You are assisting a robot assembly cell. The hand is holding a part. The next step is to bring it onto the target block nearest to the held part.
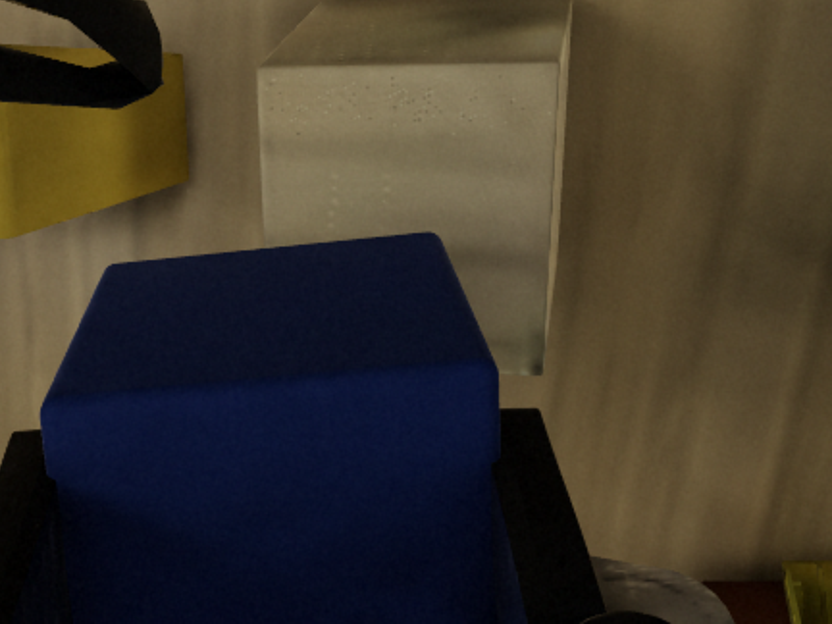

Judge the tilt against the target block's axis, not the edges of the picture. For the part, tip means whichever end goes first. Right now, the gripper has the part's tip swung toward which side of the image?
Left

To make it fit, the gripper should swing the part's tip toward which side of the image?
Right

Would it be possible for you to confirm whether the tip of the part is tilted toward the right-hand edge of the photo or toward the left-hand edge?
It is tilted toward the left-hand edge.

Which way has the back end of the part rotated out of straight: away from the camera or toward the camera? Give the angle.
Toward the camera, 12°

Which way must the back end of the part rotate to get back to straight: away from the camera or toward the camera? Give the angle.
Away from the camera, 12°

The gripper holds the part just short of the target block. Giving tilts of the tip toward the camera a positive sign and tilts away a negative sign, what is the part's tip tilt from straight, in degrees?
-12°

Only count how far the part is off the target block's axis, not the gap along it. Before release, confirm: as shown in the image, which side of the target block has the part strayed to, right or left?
Left

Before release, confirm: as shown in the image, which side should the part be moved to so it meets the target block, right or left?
Right

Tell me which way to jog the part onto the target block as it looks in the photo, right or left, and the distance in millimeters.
Right, 7.8 millimeters

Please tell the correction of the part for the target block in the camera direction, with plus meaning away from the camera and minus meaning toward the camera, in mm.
-13.2 mm

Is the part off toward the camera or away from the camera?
away from the camera

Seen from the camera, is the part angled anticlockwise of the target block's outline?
Yes

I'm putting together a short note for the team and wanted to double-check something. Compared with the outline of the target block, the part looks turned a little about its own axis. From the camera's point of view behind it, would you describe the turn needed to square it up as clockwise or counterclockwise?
Clockwise

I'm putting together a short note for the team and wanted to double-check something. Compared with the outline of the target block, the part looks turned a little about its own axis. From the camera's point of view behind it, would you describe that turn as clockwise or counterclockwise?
Counterclockwise
